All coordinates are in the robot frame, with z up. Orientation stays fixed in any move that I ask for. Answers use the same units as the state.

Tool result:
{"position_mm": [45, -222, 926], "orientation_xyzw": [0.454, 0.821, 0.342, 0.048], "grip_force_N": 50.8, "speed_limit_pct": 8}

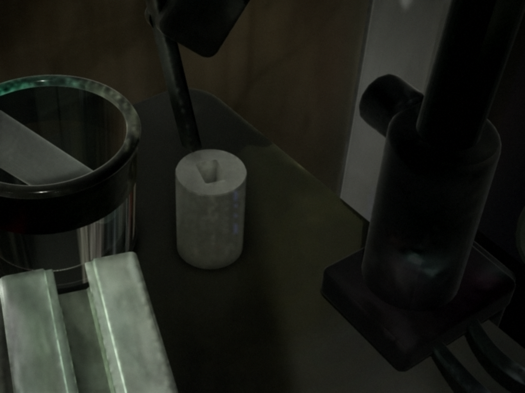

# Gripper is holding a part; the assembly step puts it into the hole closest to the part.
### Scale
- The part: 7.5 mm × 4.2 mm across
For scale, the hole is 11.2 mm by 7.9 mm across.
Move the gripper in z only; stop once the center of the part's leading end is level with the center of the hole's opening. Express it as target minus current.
[0, 0, -7]
